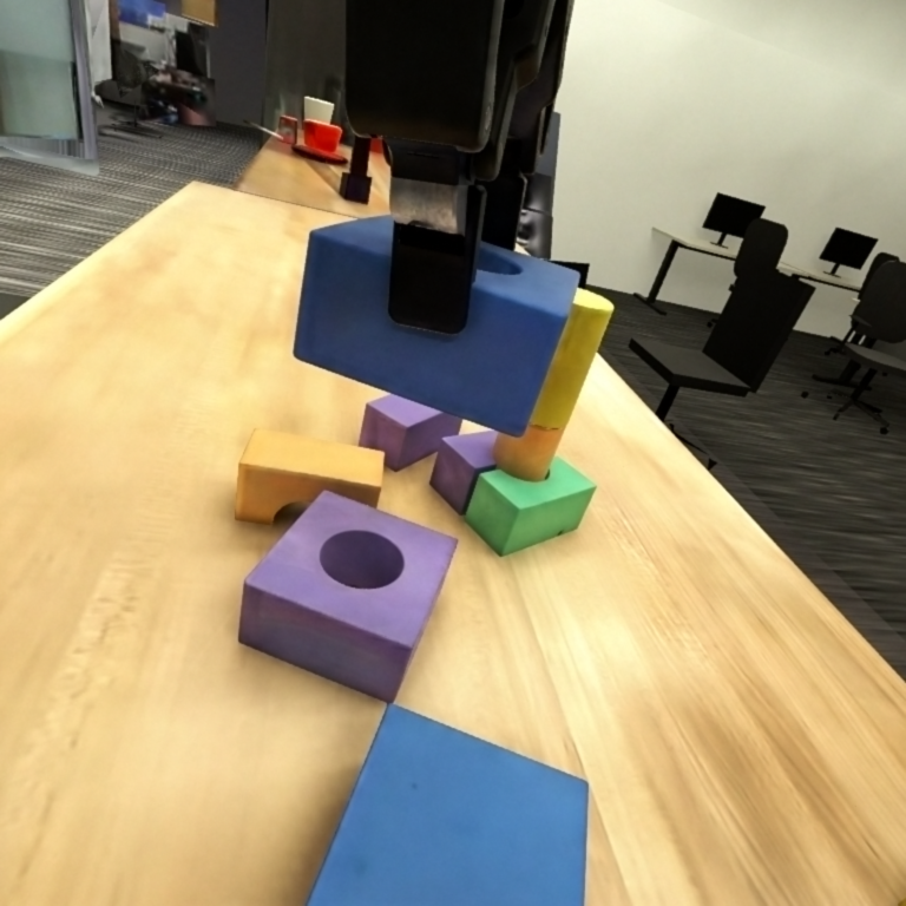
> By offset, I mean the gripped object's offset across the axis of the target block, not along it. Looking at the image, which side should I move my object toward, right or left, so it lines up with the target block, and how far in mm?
Left, 10.0 mm

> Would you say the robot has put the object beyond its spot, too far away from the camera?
No
